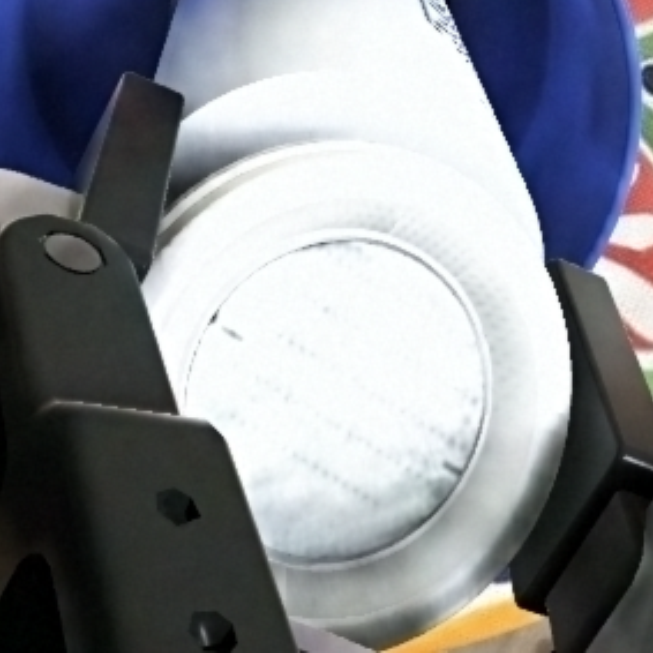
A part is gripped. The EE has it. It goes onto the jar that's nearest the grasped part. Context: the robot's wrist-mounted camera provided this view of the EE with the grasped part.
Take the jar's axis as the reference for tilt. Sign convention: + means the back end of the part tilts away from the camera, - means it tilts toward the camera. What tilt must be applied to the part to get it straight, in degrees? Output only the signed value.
+17
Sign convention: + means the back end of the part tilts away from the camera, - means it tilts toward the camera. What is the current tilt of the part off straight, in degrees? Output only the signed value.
-17
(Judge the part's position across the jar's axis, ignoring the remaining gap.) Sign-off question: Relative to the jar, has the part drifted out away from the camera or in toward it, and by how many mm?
Out away from the camera, 3.7 mm
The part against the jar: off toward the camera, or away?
away
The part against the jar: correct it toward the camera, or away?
toward the camera
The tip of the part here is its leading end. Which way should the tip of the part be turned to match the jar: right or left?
Right
